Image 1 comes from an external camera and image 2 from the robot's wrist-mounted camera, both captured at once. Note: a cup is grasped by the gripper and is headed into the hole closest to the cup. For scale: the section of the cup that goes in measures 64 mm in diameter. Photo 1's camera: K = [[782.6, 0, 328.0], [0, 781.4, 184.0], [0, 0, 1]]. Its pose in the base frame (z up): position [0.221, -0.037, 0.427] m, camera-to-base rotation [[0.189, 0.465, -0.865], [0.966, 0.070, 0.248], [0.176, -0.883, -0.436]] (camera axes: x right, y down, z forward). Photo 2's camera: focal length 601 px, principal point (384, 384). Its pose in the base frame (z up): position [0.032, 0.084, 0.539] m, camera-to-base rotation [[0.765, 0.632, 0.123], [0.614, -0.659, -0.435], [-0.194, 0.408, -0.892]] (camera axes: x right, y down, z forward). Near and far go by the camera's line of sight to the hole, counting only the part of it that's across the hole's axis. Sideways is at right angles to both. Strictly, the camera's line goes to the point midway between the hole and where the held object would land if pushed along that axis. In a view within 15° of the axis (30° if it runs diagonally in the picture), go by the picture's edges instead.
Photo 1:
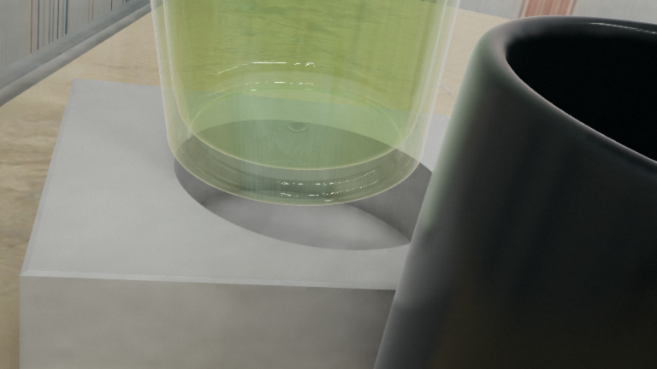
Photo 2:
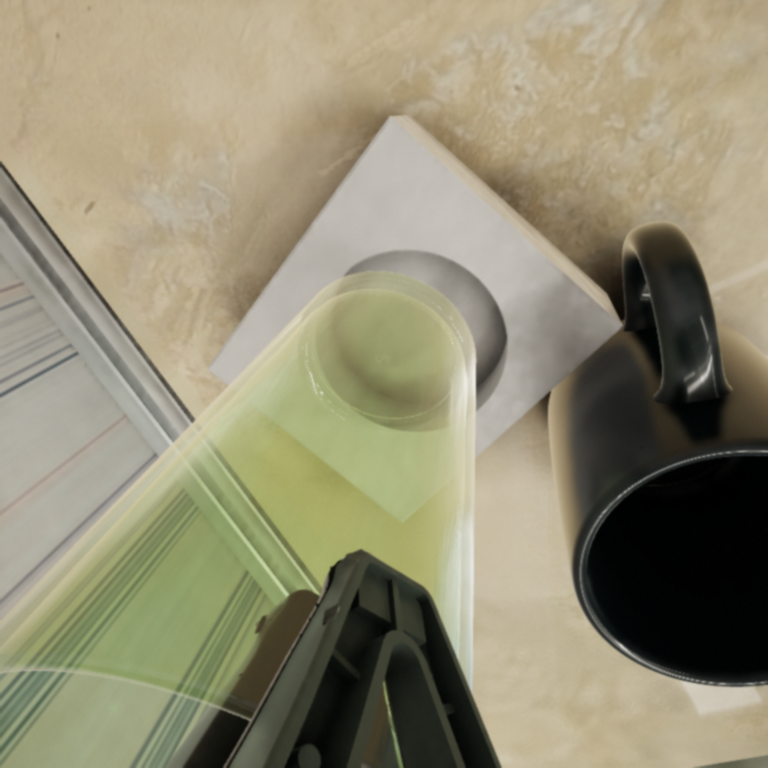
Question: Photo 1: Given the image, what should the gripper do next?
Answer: Tilt the cup's back end 6 deg right and 6 deg farther from the camera, pivoting on its leading end. Shift the cup 5.8 mm right and 3.6 mm closer to the camera. Then slide it straight in.
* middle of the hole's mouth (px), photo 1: (314, 175)
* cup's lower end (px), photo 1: (296, 138)
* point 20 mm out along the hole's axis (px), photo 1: (329, 98)
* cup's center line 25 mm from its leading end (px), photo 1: (301, 41)
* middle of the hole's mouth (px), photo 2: (408, 346)
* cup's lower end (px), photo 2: (385, 354)
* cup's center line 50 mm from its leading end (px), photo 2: (347, 446)
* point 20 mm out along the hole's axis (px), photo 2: (398, 368)
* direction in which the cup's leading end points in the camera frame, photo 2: [0.21, -0.54, 0.82]
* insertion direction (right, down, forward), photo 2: [0.19, -0.41, 0.89]
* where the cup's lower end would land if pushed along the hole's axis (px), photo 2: (389, 347)
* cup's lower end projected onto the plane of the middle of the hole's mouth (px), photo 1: (292, 164)
